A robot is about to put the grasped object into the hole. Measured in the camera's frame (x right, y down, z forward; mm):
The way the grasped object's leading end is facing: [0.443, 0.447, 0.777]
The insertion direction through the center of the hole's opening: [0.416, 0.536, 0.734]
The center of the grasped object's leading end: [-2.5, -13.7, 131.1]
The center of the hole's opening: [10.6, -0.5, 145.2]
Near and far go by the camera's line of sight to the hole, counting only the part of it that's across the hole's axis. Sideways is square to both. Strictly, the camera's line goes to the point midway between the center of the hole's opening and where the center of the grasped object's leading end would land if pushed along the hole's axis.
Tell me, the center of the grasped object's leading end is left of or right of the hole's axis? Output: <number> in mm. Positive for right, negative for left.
-2.6

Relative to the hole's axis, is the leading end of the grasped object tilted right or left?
right

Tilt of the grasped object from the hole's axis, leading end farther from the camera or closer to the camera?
farther

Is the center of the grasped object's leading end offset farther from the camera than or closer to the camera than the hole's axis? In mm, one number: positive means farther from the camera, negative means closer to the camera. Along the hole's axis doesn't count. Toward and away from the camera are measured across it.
3.8
